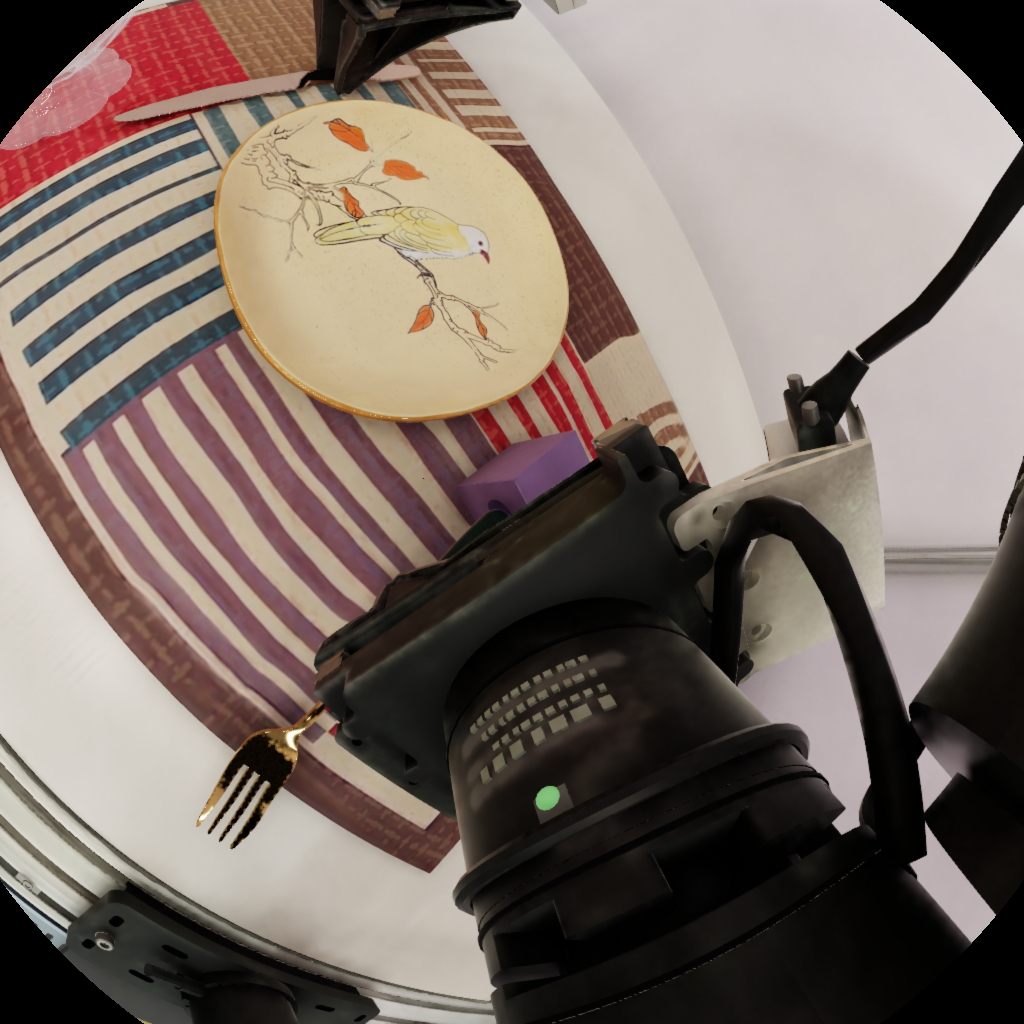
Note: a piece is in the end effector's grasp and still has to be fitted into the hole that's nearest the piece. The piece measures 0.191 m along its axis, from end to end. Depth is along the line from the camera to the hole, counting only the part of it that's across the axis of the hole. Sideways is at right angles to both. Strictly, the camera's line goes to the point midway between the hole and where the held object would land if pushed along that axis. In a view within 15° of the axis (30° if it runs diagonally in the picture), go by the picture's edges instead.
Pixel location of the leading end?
[506, 515]
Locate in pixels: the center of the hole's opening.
[503, 517]
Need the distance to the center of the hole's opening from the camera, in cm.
20.9 cm
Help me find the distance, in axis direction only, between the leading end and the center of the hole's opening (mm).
1.6
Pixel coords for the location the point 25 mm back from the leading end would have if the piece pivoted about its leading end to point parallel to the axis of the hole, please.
[469, 547]
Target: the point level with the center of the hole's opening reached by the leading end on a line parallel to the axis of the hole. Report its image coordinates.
[508, 513]
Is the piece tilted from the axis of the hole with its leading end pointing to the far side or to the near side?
Near side
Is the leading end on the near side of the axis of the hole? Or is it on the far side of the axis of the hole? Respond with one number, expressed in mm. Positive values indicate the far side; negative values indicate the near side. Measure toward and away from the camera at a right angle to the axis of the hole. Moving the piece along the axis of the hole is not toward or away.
-6.7
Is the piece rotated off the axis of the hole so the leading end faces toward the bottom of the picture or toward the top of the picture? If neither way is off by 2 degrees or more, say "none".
Up
